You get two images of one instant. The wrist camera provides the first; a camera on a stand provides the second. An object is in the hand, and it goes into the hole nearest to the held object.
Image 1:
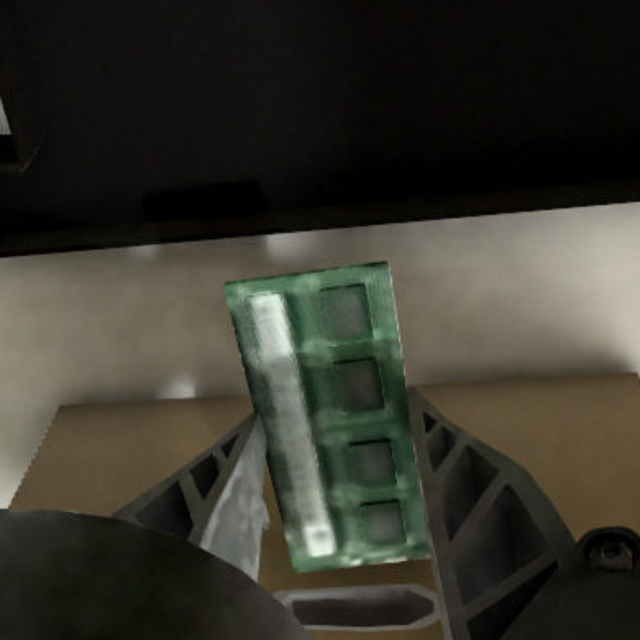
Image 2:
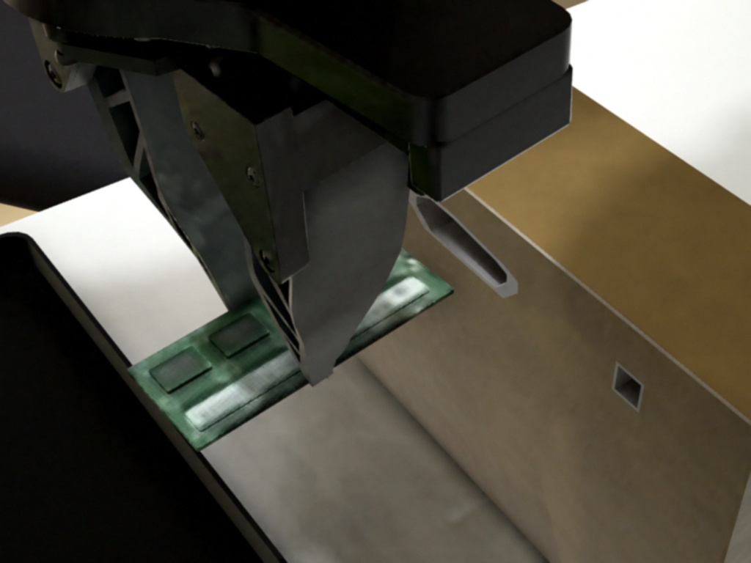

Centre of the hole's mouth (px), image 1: (352, 608)
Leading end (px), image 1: (362, 564)
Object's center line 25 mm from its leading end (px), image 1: (343, 468)
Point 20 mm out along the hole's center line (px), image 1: (344, 540)
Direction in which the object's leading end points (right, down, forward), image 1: [0.14, 0.89, 0.44]
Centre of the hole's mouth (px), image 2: (459, 240)
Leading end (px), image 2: (413, 258)
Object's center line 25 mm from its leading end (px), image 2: (325, 311)
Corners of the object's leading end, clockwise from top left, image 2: (375, 226), (454, 289), (455, 292), (375, 229)
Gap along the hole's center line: 10.7 mm
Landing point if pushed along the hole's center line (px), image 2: (451, 241)
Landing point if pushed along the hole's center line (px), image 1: (366, 599)
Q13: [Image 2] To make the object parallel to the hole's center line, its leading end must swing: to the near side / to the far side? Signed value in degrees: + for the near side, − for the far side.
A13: 0
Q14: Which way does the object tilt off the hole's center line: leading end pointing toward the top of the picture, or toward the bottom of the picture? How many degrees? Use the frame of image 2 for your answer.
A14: Up, 6°
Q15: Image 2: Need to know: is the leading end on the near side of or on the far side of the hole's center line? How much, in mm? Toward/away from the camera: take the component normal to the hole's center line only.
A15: Far side, 3.6 mm
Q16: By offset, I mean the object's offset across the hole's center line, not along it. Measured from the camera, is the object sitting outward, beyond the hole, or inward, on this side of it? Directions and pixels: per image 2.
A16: Outward
